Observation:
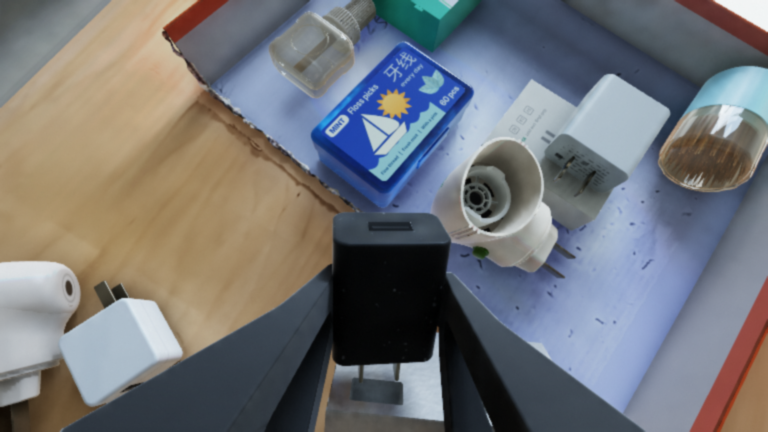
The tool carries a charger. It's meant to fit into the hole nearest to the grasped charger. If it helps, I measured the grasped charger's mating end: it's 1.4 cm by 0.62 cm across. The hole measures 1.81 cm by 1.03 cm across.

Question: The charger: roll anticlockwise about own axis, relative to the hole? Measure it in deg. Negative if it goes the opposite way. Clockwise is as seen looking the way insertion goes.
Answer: 9
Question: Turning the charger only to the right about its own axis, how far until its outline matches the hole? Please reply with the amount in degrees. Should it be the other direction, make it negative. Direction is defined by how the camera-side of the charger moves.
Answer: -9
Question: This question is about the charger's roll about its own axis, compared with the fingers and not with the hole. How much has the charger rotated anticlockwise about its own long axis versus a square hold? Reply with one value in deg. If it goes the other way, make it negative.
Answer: 10
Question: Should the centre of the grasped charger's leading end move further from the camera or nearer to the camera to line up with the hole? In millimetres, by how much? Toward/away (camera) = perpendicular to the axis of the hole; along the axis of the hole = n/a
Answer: 4.8 mm nearer
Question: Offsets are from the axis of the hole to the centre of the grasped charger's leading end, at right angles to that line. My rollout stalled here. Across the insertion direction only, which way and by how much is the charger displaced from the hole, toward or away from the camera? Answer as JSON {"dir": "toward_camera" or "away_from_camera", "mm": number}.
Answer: {"dir": "away_from_camera", "mm": 4.8}
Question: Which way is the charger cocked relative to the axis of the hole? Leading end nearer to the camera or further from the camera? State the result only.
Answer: Further
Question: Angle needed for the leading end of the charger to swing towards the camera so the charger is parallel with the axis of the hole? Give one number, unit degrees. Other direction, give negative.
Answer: 7
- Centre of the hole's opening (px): (376, 390)
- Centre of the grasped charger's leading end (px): (378, 375)
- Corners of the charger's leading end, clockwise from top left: (357, 369), (396, 367), (398, 381), (358, 384)
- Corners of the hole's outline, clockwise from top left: (352, 377), (402, 382), (403, 405), (349, 399)
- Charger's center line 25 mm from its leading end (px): (382, 320)
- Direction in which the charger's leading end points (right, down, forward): [-0.07, 0.90, 0.42]
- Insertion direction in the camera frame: [-0.10, 0.95, 0.31]
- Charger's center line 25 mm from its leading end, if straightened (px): (385, 314)
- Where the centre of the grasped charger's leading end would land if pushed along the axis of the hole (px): (377, 380)
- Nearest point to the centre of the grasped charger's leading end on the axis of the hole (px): (377, 385)
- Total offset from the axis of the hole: 4.8 mm
